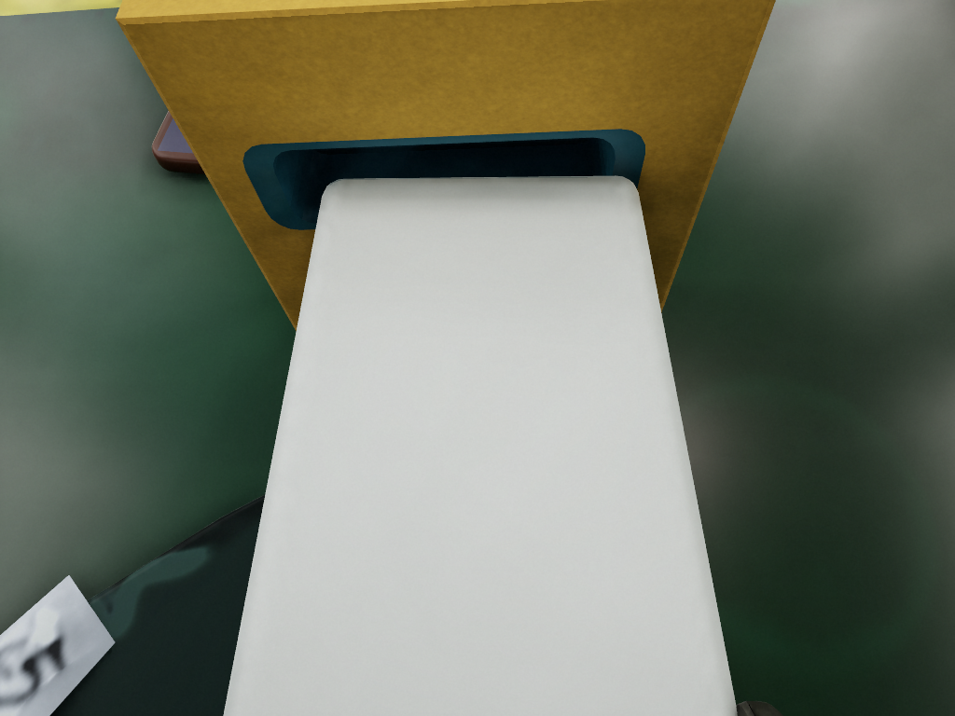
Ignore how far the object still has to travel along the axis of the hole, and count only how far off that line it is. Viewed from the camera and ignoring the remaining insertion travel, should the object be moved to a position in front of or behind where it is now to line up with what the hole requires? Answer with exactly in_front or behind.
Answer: in_front
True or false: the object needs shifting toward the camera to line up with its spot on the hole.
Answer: True
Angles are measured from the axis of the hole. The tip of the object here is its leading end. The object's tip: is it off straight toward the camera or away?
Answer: Away, by 5°.
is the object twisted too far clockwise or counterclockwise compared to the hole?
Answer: clockwise
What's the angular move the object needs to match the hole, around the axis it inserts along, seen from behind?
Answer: 2 degrees counterclockwise
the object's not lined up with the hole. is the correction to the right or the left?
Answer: to the left
